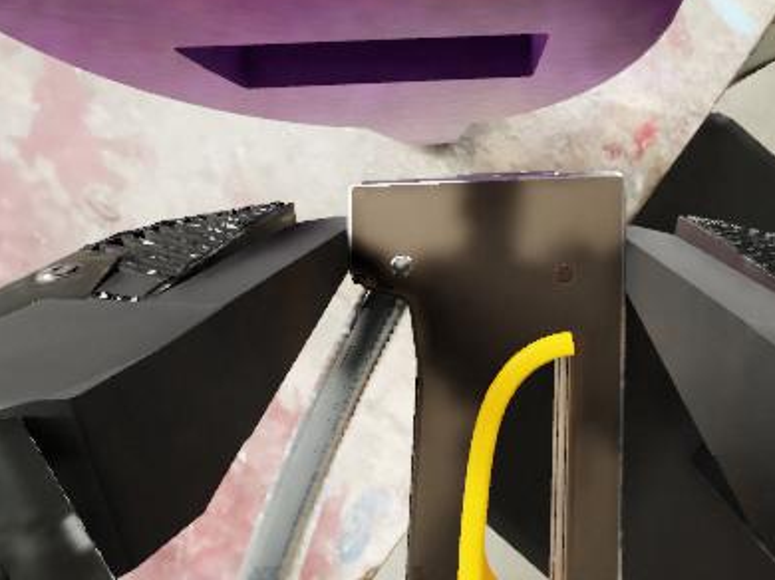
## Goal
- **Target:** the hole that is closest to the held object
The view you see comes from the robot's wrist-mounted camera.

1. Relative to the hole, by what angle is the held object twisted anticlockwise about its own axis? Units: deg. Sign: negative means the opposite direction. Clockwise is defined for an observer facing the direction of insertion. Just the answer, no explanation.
1

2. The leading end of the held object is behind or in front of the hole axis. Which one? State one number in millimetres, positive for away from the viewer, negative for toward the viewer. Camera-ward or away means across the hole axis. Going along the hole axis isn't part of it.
18.3

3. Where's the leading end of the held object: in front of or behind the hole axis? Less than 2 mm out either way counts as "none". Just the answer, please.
behind

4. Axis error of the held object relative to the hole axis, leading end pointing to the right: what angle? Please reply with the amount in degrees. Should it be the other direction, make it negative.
1

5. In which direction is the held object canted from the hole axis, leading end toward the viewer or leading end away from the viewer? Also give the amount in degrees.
away, 1 degree

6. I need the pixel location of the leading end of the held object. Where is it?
[486, 175]

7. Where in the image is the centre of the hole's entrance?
[377, 64]

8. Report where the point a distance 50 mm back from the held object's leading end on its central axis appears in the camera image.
[493, 340]

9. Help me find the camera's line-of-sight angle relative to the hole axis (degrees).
68 degrees

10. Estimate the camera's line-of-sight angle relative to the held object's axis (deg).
83 degrees

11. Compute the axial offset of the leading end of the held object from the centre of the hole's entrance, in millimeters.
27.3 mm

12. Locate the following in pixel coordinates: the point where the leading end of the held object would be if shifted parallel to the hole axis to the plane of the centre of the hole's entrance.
[481, 88]

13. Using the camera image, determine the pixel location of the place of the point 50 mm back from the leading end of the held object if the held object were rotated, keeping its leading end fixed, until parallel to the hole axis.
[495, 339]
